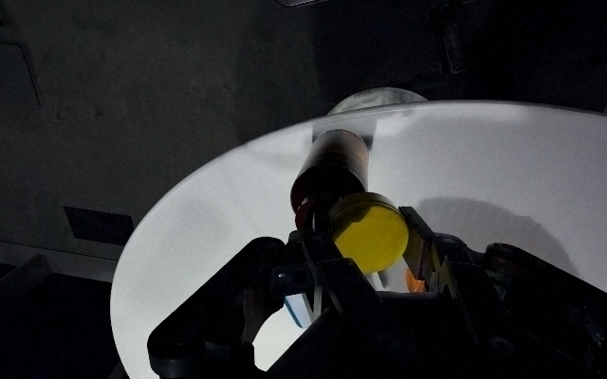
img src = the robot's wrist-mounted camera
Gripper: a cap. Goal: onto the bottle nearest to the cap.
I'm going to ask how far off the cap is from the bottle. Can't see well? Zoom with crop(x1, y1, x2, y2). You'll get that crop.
crop(240, 109, 510, 379)
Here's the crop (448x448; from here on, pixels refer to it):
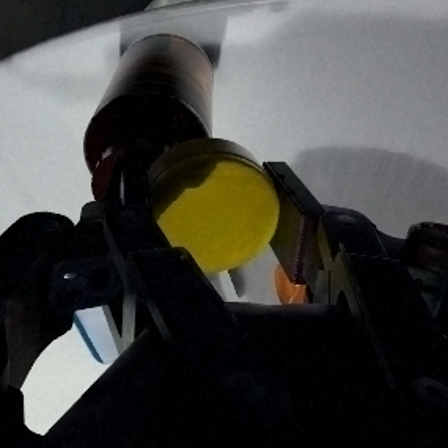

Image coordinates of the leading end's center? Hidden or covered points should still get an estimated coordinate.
(203, 194)

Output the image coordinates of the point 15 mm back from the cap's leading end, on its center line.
(212, 221)

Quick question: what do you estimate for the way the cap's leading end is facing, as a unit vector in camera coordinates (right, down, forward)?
[0.00, -0.41, 0.91]

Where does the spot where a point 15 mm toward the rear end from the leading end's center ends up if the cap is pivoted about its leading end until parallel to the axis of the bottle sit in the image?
(202, 223)

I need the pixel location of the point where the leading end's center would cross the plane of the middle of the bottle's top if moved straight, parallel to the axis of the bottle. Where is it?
(204, 181)

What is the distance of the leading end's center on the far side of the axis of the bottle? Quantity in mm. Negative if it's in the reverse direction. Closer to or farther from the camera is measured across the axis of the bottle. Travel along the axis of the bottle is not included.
-8

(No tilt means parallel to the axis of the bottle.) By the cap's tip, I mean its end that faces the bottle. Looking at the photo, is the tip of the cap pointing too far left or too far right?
It's pointing too far left.

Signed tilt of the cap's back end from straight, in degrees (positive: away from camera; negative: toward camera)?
-4°

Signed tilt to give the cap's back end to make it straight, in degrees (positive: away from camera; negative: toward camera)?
+4°
